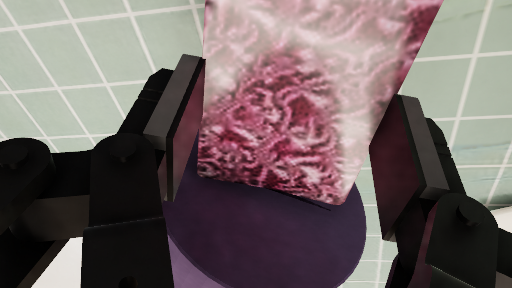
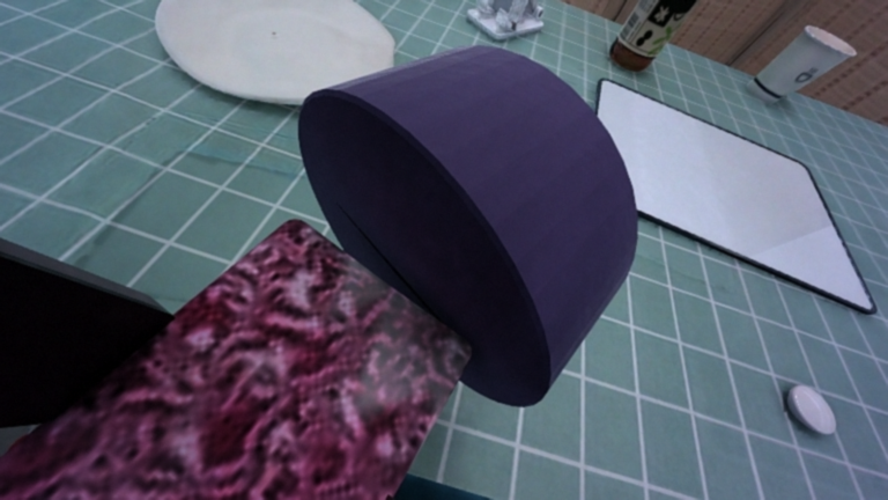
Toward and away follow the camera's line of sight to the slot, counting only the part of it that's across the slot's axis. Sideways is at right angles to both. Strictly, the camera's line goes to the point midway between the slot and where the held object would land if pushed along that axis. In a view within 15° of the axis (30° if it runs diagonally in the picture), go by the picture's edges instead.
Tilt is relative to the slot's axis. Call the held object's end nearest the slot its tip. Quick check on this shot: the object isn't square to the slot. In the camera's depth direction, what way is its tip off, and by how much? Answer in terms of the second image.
Away from the camera, 2°

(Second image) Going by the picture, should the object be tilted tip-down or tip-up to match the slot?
tip-down

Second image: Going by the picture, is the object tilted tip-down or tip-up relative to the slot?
tip-up

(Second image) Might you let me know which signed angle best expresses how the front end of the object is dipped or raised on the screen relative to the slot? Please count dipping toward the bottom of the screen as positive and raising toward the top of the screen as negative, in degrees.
-13°

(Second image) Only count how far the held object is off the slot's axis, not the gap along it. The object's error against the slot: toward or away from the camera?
Toward

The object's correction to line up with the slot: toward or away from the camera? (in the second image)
Away

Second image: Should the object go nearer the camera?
No

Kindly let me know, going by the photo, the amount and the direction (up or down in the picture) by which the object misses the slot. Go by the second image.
Up, 1.1 mm

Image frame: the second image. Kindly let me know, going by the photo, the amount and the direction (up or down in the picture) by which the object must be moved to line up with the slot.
Down, 1.1 mm
